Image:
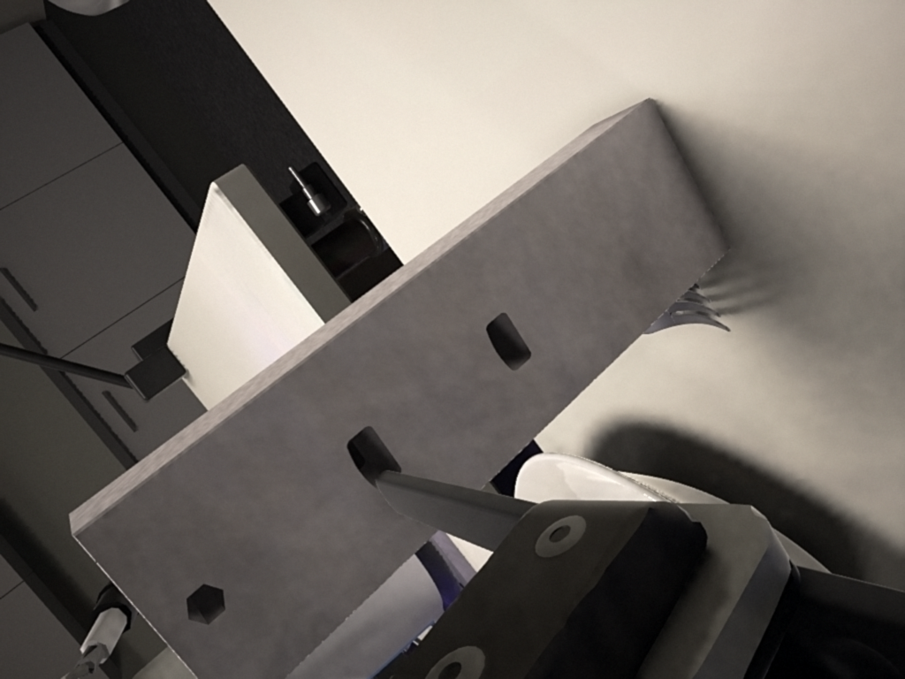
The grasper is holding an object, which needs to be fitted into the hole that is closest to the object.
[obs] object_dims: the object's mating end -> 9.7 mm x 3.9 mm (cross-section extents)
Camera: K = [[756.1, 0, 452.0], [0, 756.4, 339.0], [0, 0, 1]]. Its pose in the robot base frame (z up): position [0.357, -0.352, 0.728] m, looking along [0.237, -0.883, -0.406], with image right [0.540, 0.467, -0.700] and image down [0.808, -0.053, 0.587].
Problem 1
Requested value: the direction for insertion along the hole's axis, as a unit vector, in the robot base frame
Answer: [0.00, -1.00, 0.00]

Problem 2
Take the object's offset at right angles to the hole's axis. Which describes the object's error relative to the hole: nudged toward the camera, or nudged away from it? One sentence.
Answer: It's nudged toward the camera.

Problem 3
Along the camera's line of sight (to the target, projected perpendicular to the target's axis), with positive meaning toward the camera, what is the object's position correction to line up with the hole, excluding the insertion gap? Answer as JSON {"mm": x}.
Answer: {"mm": -5.0}

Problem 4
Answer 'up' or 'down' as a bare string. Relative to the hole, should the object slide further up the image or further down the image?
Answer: up

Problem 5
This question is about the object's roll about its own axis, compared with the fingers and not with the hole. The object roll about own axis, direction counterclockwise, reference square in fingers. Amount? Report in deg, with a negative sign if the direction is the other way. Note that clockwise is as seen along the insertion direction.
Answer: -0.7

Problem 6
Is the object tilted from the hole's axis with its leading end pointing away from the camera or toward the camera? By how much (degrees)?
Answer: Away, 1.2°

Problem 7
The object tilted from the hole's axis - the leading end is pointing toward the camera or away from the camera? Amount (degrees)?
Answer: Away, 1.2°

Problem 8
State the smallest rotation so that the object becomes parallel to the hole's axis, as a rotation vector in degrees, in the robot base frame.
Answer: [-1, 0, -1]

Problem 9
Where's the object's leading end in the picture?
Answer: (389, 491)

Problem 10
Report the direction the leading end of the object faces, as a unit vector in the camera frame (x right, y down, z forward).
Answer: [-0.45, 0.05, 0.89]

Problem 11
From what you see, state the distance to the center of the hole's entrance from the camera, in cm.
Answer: 17.4 cm

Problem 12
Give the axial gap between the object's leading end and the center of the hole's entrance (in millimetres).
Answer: 24.3 mm

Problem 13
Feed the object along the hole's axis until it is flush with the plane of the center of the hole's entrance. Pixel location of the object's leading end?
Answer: (346, 477)
